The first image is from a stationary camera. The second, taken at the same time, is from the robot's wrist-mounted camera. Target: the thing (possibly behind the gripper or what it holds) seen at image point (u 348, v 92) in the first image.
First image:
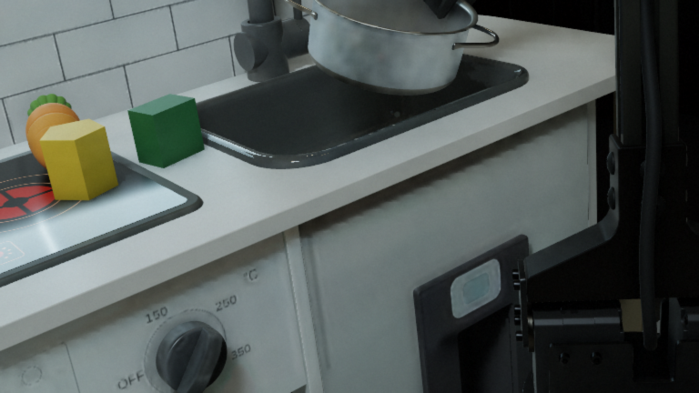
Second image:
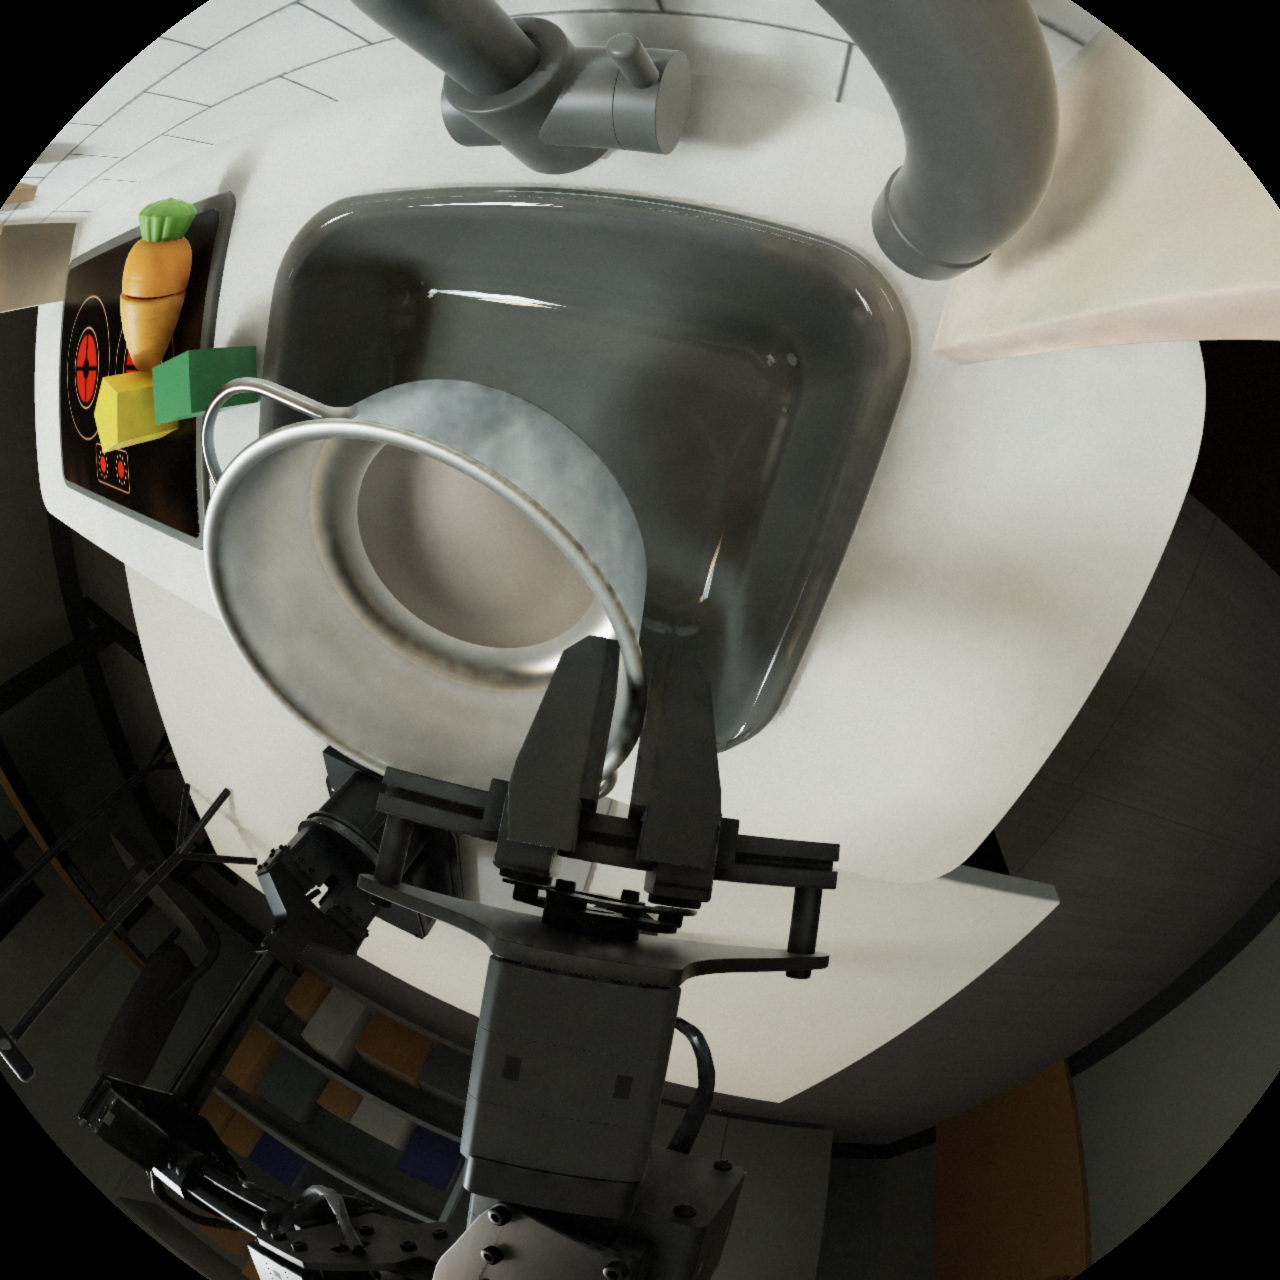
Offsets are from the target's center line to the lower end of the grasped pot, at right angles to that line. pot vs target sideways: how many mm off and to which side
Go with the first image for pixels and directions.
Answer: 25.7 mm, right
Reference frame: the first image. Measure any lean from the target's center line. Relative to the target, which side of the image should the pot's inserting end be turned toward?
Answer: Right
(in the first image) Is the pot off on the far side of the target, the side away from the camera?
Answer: No
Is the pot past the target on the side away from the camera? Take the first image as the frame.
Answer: No
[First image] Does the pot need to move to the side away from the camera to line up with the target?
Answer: Yes
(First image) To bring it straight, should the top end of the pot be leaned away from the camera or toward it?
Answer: Lean it 7 degrees away from the camera.
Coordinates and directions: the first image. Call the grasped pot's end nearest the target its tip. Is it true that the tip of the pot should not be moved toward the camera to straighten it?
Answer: No
